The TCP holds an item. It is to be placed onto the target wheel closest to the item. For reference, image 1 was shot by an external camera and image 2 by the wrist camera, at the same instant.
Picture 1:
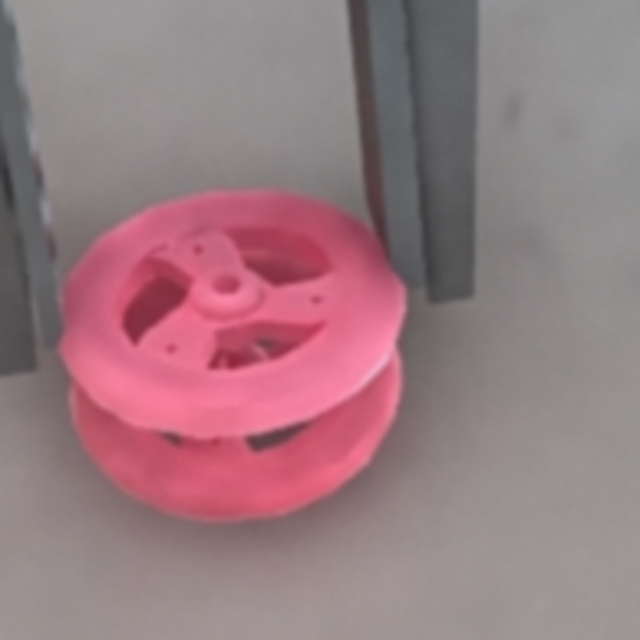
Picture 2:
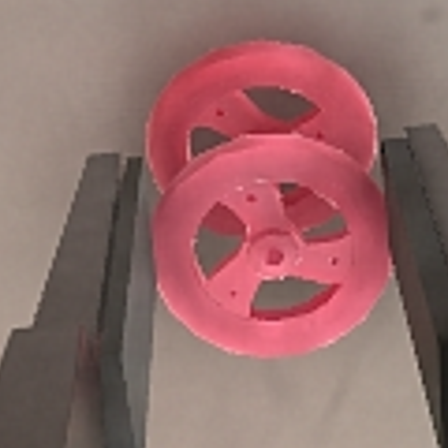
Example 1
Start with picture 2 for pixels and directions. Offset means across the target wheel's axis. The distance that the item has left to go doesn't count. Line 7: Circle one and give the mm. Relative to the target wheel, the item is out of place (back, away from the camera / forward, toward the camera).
Back, away from the camera, 5.1 mm

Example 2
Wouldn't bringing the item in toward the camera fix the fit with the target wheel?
Yes

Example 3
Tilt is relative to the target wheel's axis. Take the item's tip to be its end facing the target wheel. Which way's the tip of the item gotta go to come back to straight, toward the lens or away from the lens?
Toward
